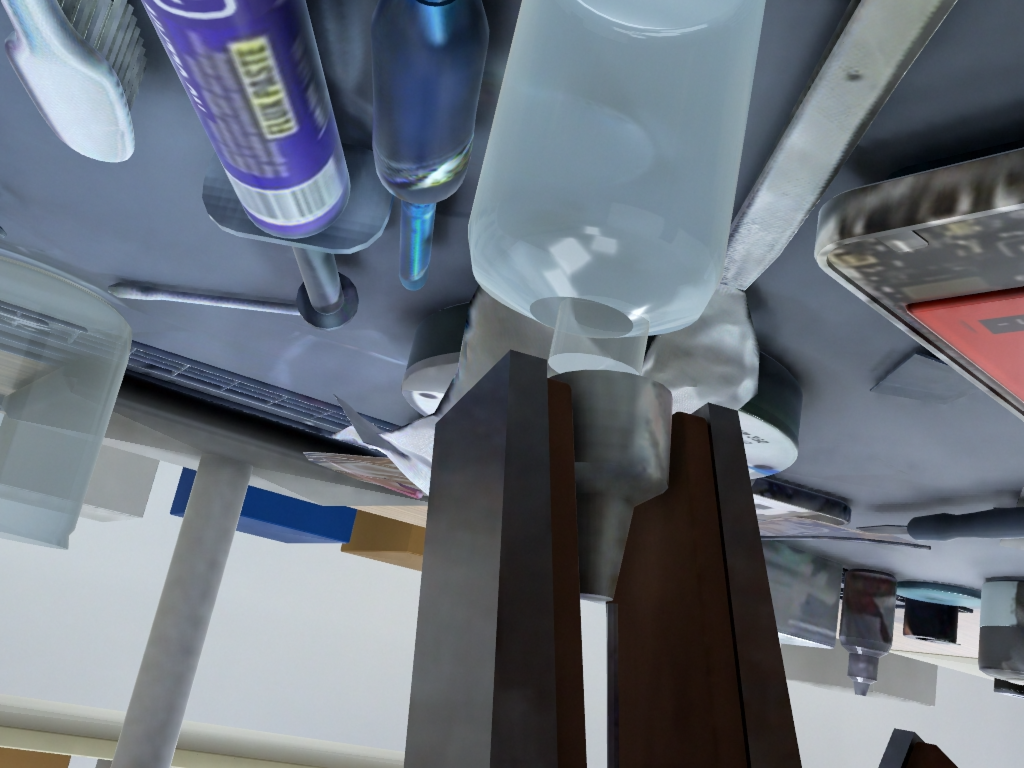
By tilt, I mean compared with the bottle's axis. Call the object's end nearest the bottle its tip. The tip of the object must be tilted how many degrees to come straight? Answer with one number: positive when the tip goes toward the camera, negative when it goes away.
+3.8°

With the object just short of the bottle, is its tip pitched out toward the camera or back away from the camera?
Back away from the camera

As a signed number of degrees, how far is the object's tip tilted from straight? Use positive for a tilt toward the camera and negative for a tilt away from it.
-3.8°

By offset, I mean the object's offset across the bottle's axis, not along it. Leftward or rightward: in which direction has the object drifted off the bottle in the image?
Rightward

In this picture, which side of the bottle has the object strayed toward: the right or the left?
It has strayed toward the right.

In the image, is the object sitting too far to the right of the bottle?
Yes

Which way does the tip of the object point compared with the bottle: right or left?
Left

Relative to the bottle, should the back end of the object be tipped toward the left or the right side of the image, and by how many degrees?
Toward the left side, 5.0 degrees

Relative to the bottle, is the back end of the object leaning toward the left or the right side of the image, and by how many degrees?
Toward the right side, 5.0 degrees

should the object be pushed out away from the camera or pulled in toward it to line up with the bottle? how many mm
pushed out away from the camera, 3.9 mm

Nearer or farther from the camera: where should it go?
farther

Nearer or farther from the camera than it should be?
nearer
